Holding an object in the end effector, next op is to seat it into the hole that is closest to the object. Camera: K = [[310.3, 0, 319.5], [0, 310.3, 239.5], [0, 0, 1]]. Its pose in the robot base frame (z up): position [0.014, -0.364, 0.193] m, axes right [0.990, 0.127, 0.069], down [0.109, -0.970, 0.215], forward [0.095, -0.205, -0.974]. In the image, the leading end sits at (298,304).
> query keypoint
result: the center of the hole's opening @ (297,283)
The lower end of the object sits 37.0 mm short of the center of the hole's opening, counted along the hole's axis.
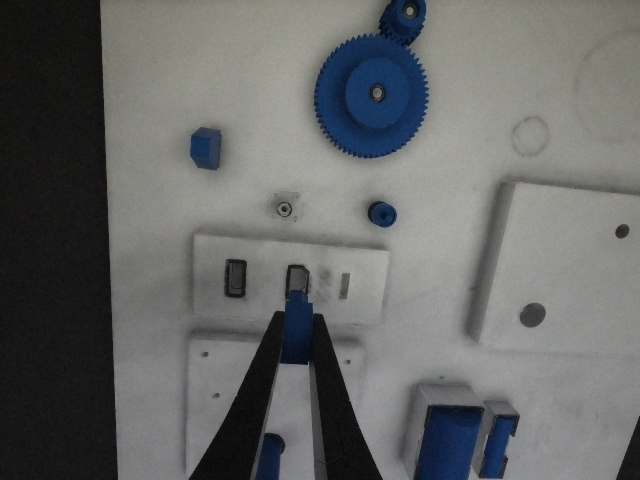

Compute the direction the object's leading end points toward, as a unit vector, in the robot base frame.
[0.00, 0.27, -0.96]
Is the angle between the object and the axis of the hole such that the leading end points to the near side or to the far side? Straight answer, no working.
Near side
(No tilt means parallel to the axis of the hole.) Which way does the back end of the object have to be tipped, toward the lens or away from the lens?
Toward the lens
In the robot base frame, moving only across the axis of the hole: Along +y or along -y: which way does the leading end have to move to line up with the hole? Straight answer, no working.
-y
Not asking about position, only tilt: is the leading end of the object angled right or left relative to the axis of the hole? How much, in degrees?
Right, 2 deg
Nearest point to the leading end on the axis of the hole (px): (297,310)
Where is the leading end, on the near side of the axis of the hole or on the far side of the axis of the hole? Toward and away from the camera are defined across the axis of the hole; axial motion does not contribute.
Near side
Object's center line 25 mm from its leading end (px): (296,344)
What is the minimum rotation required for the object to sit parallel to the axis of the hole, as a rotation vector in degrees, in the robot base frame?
[-16, 0, 0]
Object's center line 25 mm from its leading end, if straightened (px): (298,330)
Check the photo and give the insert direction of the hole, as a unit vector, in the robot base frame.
[0.00, 0.00, -1.00]
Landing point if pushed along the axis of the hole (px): (298,279)
